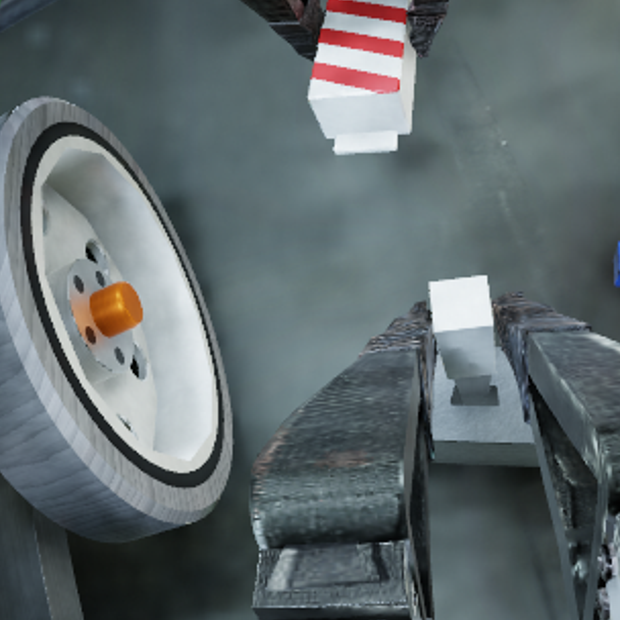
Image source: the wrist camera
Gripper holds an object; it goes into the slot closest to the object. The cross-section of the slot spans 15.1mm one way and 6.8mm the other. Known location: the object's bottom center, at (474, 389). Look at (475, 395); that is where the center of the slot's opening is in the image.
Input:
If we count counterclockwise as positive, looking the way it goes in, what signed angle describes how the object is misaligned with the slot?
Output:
10°
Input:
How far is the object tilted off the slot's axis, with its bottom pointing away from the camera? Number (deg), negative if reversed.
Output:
0
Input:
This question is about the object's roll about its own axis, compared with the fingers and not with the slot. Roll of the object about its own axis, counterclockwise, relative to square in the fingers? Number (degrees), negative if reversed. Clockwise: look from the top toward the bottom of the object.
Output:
0
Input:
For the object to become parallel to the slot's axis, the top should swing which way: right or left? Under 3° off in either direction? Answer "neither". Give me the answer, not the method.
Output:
neither
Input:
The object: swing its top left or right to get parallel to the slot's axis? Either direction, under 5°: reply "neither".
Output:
neither
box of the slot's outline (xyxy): [450, 384, 499, 406]
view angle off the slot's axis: 16°
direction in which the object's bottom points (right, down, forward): [0.08, 0.45, 0.89]
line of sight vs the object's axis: 17°
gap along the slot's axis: 0.1 mm
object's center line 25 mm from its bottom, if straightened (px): (468, 364)
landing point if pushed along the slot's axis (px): (474, 389)
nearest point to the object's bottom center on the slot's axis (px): (475, 395)
